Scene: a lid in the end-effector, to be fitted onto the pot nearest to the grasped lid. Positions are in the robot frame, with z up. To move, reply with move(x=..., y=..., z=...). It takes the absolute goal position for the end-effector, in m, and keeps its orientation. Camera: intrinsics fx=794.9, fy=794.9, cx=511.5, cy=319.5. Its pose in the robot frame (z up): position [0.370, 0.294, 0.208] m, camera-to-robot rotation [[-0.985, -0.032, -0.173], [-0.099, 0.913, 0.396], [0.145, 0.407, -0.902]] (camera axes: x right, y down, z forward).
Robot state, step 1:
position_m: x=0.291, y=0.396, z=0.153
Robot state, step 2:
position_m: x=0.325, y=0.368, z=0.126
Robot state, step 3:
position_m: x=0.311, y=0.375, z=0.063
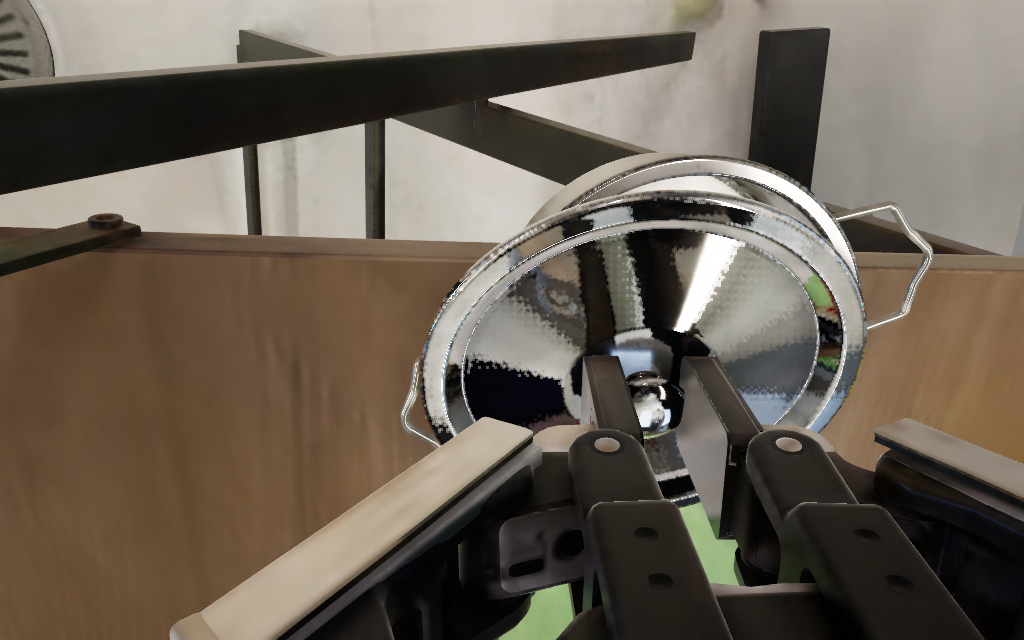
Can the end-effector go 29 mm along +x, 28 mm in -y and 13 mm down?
move(x=0.340, y=0.347, z=0.050)
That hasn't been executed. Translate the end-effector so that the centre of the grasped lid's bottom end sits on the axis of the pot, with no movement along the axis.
move(x=0.292, y=0.379, z=0.063)
